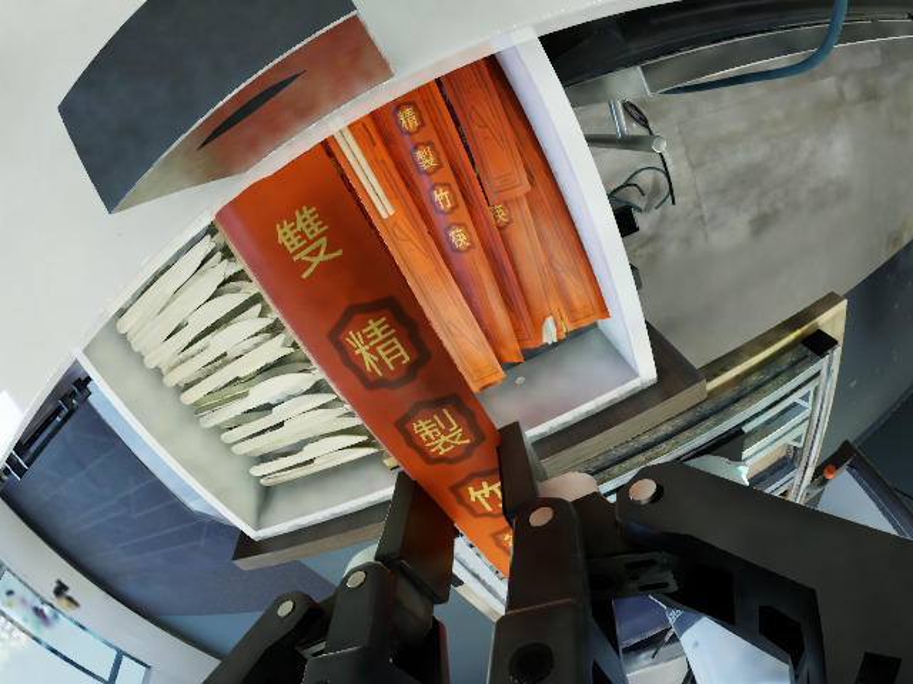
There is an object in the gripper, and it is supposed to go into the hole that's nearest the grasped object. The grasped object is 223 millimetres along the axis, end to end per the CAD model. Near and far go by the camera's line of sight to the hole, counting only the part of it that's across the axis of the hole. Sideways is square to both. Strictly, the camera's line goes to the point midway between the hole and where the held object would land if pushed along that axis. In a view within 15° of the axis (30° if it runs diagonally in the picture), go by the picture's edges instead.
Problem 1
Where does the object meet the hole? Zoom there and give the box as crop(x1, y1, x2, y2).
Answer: crop(40, 0, 590, 550)
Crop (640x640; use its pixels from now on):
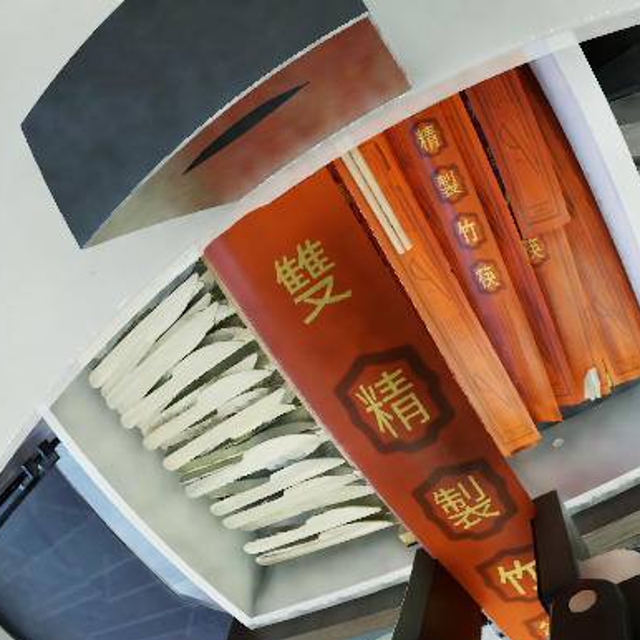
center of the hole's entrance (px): (241, 127)
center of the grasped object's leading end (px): (256, 206)
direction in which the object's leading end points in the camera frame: [-0.47, -0.78, -0.41]
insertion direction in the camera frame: [-0.45, -0.77, -0.45]
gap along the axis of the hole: 15 mm
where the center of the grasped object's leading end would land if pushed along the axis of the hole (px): (216, 137)
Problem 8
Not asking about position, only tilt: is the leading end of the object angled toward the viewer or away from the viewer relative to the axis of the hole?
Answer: away
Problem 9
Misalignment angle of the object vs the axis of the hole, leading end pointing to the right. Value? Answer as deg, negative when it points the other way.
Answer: 0.0
